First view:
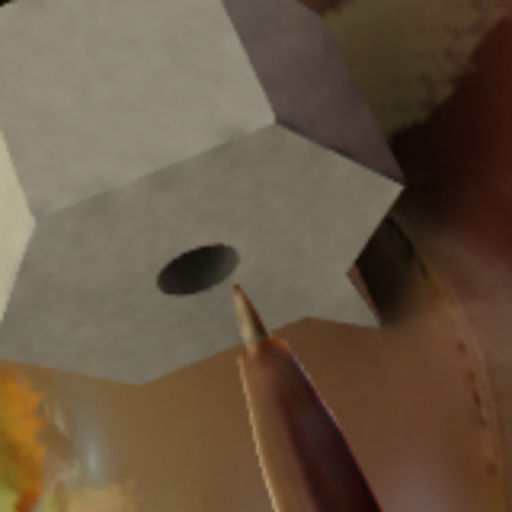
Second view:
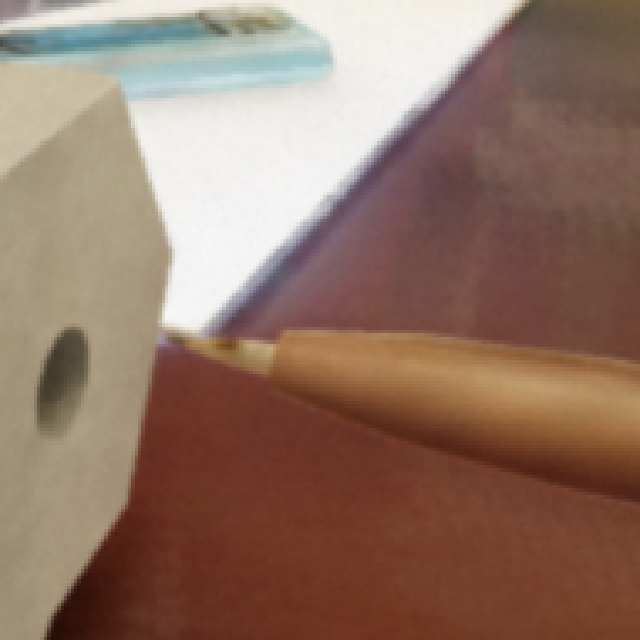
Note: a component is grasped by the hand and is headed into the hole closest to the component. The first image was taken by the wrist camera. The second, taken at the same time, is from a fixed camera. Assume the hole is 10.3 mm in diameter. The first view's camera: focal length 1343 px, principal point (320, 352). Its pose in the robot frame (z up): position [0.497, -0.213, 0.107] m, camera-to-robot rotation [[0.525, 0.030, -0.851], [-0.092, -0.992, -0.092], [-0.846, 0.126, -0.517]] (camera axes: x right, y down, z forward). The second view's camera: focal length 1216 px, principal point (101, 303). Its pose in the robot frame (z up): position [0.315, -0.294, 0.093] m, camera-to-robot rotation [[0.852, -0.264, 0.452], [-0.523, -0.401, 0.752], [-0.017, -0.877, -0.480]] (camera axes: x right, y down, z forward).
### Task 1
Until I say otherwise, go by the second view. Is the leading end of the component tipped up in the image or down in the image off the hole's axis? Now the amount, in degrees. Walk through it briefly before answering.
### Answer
Leading end at (187, 342)
30 mm back along its center line: (546, 416)
If it were straight, that would be at (546, 416)
The difference has a component of 0.7 px up in the image
At about 12.79 px/mm, that's 0.7 / 12.79 = 0.1 mm
Its tail end leans asin(0.1 / 30) = 0° that way
=> 0°
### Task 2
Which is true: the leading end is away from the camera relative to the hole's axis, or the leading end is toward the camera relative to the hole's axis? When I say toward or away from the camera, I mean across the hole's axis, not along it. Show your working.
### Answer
The second view: leading end at (187, 342), hole at (63, 385)
The first view: leading end at (235, 286), hole at (198, 270)
Let g be the gap along the axis, d the offset away from the second view's camera, and s the offset downward in the second view
s ≈ -5.8 mm
In the second view it looks 9.7 mm out along the axis: 0.92 g + 0.38 d + 0.01 s = 9.7
In the first view it looks 3.1 mm across the axis (right is positive): 0.9 d + 0.43 s = 3.1
Solving: g = 8.0 mm, d = 6.2 mm
=> away
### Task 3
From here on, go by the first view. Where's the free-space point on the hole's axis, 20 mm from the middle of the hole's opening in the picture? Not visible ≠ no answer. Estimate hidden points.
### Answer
(259, 417)
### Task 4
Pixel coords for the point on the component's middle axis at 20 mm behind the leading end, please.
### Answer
(301, 447)
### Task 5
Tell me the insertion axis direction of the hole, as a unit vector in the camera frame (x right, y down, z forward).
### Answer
[-0.37, -0.84, 0.40]
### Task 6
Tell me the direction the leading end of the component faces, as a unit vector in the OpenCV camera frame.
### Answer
[-0.36, -0.84, 0.40]
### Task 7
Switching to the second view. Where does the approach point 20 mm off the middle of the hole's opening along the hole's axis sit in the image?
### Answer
(292, 437)
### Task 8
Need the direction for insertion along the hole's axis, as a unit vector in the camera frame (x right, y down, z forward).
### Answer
[-0.91, -0.18, 0.37]
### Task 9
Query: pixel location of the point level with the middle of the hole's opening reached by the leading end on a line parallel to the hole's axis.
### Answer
(103, 325)
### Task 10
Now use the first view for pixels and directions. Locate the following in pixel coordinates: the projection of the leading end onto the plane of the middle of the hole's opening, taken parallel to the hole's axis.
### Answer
(211, 228)
